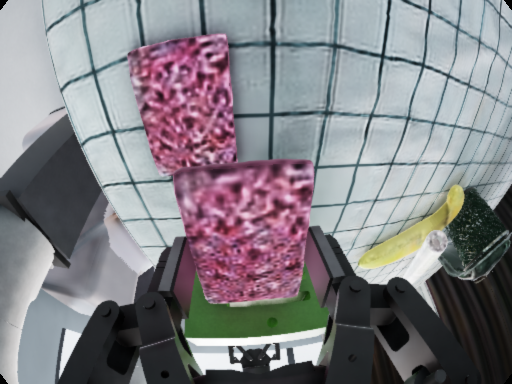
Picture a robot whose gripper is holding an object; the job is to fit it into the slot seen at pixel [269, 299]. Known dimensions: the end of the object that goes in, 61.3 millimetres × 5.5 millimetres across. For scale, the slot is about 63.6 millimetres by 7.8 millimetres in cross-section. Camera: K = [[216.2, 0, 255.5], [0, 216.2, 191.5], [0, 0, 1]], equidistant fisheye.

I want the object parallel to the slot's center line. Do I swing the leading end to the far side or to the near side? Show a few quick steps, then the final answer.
Leading end at (253,299)
50 mm back along its center line: (249,244)
If it were straight, that would be at (256,265)
The difference has a component of 21.1 px to the far side
At about 1.75 px/mm, that's 21.1 / 1.75 = 12.1 mm
Its tail end leans asin(12.1 / 50) = 14° that way, so its leading end points to the near side
=> Far side
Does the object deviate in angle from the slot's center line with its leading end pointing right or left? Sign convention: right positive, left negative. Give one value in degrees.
7
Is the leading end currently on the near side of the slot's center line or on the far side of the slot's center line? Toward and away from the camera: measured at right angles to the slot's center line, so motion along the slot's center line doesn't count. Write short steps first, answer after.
Leading end at (253,299), slot at (269,299)
Gap along the axis ≈ 16.5 mm
Pushed straight in, it lands at (252,306)
Its miss has a component of 9.6 px to the near side
Scale that way ≈ 1.24 px/mm
Offset = 9.6 / 1.24 = 7.7 mm
=> Near side
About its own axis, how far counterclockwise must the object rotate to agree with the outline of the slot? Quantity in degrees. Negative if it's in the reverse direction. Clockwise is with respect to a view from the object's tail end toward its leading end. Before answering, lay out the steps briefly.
Across its leading end, its midline runs from (209,301) to (297,294)
Matched to the slot, that would run from (208,301) to (296,294)
So it's rolled about 1° clockwise
=> 1
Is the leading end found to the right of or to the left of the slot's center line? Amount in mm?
Left, 11.2 mm
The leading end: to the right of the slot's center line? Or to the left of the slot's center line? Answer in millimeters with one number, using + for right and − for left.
-11.2
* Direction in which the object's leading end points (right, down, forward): [0.03, 0.89, 0.46]
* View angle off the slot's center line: 19°
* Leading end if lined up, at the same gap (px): (271,292)
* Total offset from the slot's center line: 13.6 mm
